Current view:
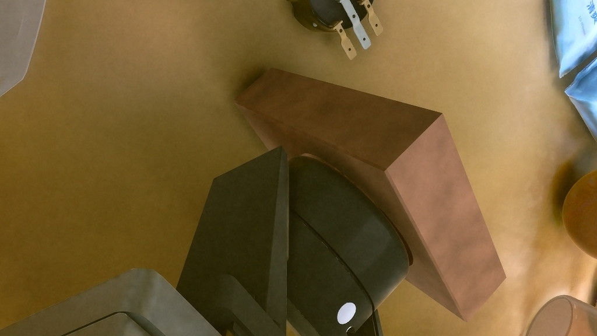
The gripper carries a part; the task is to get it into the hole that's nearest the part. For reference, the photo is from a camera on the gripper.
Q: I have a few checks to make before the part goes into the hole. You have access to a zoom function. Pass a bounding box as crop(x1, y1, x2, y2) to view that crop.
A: crop(270, 50, 540, 320)
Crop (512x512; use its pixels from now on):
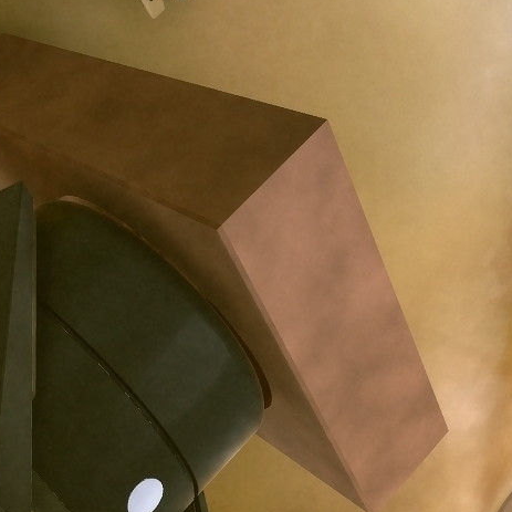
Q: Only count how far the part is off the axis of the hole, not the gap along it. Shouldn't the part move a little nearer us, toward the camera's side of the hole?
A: No
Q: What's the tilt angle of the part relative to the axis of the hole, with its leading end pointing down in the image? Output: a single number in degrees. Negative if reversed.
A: 0
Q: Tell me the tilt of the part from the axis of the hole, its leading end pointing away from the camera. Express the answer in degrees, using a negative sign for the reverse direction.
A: 3
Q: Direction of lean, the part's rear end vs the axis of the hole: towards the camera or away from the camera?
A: Towards
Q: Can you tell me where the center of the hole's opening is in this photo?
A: (157, 303)
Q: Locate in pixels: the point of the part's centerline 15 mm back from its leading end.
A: (95, 364)
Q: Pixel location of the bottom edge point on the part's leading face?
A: (259, 415)
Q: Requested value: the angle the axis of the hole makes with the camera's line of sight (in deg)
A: 77
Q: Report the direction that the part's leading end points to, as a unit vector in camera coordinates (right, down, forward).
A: [0.71, -0.65, 0.26]
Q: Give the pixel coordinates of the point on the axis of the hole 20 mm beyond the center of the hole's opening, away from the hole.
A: (85, 376)
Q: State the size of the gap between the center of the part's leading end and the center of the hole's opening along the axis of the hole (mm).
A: 4
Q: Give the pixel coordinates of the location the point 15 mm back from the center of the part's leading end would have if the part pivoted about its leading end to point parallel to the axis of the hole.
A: (94, 365)
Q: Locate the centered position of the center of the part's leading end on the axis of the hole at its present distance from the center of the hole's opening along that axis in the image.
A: (145, 316)
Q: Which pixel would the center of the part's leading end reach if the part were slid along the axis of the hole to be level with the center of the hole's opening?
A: (166, 294)
